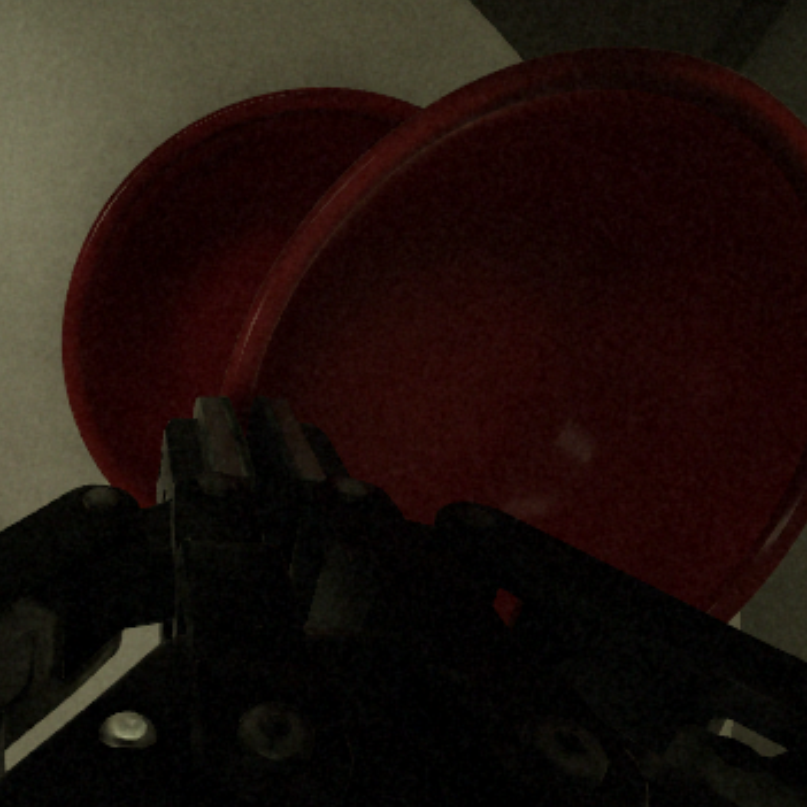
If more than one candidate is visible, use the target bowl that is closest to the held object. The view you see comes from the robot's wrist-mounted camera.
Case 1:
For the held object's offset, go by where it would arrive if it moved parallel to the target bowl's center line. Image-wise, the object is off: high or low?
Low
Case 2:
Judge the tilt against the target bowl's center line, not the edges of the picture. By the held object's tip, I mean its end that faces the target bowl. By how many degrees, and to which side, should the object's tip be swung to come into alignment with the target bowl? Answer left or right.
14 degrees, right
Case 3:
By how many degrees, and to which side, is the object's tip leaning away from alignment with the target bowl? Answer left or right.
14 degrees, left
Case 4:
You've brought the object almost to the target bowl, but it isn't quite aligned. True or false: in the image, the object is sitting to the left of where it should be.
False
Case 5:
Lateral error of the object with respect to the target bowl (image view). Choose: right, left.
Right
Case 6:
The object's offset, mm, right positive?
29 mm
